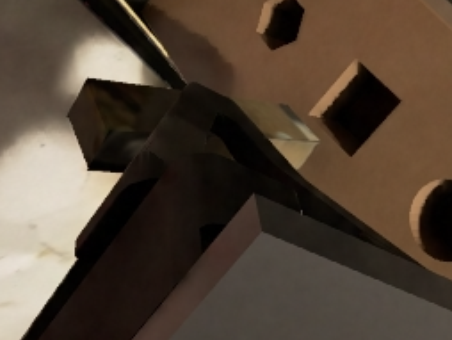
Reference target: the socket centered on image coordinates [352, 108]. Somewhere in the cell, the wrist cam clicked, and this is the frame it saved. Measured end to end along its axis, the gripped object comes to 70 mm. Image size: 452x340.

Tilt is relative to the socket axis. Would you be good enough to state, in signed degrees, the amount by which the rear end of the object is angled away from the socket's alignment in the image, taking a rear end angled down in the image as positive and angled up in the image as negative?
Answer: +3°
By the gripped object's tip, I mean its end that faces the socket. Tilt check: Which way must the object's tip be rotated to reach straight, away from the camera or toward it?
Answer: The tip must be rotated 3° away from the camera.
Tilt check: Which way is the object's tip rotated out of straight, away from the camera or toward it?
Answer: The tip is rotated 3° toward the camera.
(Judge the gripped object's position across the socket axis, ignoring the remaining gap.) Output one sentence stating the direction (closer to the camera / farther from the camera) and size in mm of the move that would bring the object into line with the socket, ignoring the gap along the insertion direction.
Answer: Move it 12.1 mm closer to the camera.
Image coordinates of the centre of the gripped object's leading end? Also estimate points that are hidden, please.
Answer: (287, 146)
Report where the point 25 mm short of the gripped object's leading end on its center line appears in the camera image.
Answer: (226, 139)
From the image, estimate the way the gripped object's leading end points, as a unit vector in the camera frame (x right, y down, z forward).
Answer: [0.70, 0.18, 0.69]
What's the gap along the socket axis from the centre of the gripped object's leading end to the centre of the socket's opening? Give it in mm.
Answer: 10.9 mm
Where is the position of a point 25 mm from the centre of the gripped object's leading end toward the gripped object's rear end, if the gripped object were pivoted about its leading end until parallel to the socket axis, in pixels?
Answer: (230, 135)
